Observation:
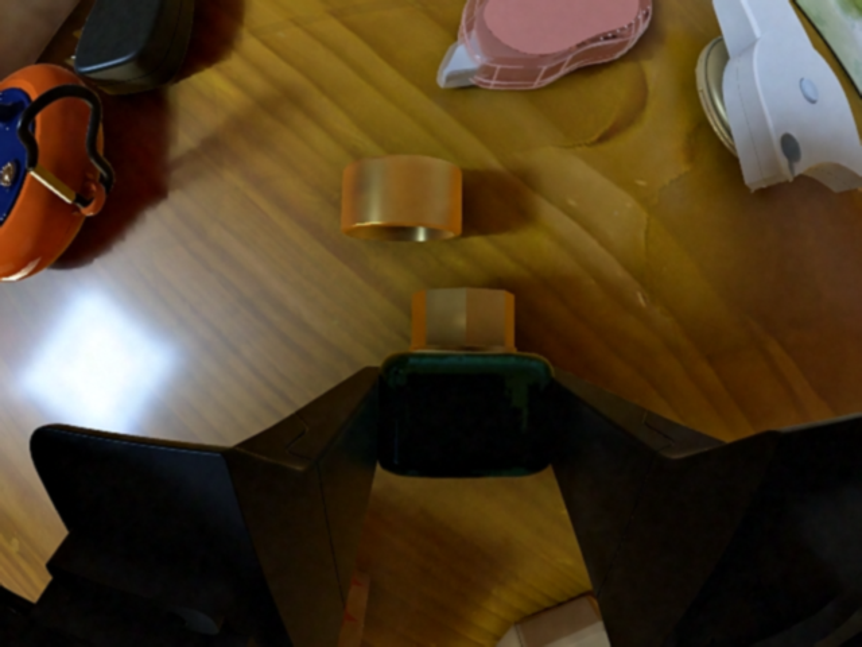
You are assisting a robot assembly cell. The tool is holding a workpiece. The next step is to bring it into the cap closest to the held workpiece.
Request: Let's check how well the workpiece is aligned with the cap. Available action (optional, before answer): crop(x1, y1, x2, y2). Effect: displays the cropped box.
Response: crop(290, 150, 730, 590)
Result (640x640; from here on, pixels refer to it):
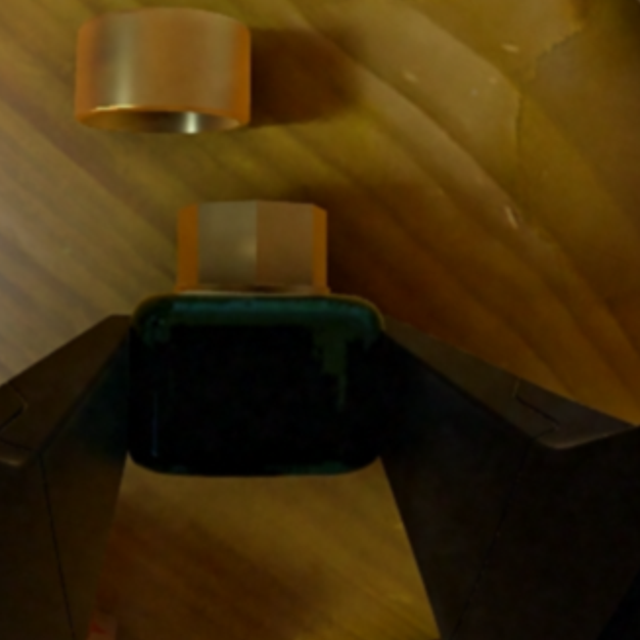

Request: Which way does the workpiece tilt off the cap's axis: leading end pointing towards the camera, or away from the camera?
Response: away

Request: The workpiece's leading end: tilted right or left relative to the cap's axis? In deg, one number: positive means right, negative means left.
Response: 0
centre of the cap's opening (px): (162, 123)
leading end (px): (252, 208)
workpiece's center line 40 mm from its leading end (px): (248, 440)
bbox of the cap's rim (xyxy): [85, 111, 238, 132]
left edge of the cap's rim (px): (85, 123)
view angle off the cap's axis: 82 deg
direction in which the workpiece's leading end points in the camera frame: [0.02, -1.00, 0.08]
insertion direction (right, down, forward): [0.01, -1.00, -0.06]
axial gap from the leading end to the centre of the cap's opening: 1.47 cm
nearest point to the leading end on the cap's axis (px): (160, 207)
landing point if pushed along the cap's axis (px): (253, 123)
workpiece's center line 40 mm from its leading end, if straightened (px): (247, 432)
